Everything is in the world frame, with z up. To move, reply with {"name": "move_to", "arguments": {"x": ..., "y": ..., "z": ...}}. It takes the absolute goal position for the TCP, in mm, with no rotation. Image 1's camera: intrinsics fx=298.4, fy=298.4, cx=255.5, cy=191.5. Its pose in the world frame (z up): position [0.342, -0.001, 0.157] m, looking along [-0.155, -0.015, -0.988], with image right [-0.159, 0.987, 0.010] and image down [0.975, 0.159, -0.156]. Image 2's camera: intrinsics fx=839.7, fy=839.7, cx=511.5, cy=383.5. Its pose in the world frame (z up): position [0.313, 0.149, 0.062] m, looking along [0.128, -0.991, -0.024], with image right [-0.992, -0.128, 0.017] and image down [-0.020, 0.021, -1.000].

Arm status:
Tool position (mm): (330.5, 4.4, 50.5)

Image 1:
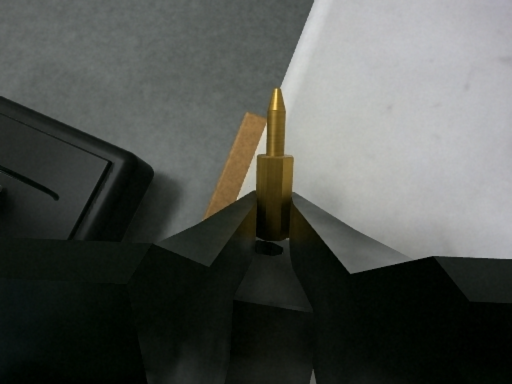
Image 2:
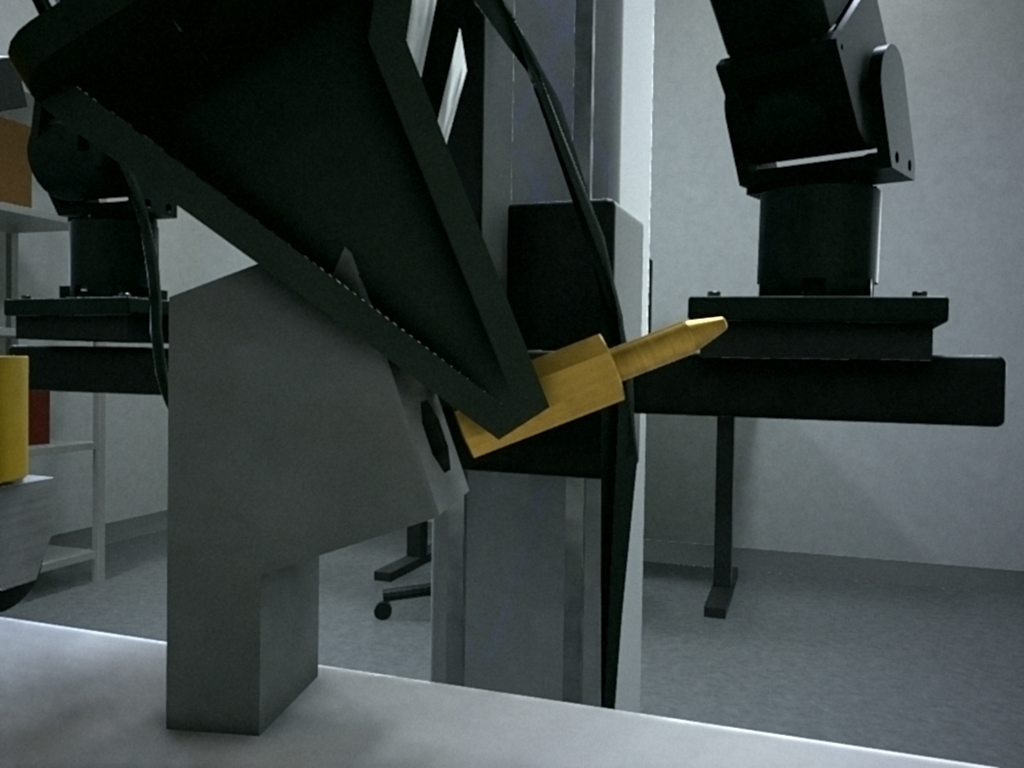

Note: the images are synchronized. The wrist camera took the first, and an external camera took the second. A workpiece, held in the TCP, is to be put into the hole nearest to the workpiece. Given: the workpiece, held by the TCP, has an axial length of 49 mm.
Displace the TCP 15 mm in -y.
{"name": "move_to", "arguments": {"x": 330.5, "y": -10.6, "z": 50.5}}
